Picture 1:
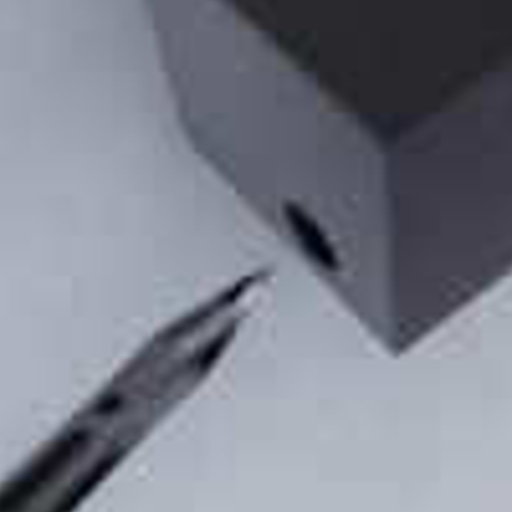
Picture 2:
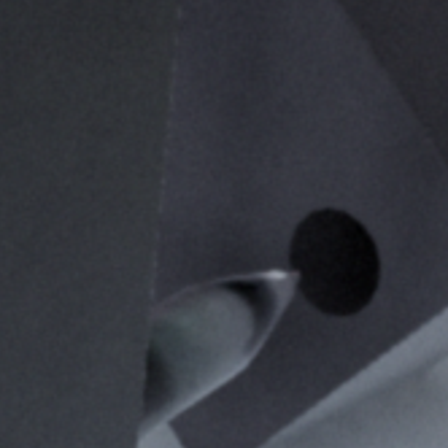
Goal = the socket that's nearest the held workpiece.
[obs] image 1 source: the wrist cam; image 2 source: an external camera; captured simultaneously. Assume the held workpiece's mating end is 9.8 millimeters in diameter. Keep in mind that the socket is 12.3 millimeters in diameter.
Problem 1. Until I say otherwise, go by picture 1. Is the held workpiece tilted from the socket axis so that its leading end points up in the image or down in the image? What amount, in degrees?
up, 9 deg

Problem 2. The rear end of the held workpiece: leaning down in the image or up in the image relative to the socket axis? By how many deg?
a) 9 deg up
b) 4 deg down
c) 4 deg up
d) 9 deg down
d

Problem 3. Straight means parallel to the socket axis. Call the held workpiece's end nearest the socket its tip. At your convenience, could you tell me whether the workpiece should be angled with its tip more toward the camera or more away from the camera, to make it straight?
Away

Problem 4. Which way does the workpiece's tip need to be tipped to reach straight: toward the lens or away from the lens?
Away from the lens, by 4°.
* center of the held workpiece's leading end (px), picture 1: (272, 265)
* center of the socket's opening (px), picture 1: (310, 236)
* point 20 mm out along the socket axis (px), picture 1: (201, 313)
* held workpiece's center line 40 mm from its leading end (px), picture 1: (72, 460)
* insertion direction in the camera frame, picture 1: [0.80, -0.56, 0.21]
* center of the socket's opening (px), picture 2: (333, 263)
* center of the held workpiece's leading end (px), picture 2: (296, 276)
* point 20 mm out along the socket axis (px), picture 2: (222, 306)
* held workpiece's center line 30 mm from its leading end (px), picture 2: (151, 369)
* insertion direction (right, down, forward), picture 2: [0.65, -0.32, 0.69]
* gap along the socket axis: 7 mm
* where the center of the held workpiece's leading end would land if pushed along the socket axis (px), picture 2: (335, 261)
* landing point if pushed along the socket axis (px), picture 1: (312, 237)

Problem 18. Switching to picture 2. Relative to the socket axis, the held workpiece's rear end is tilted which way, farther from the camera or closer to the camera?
closer
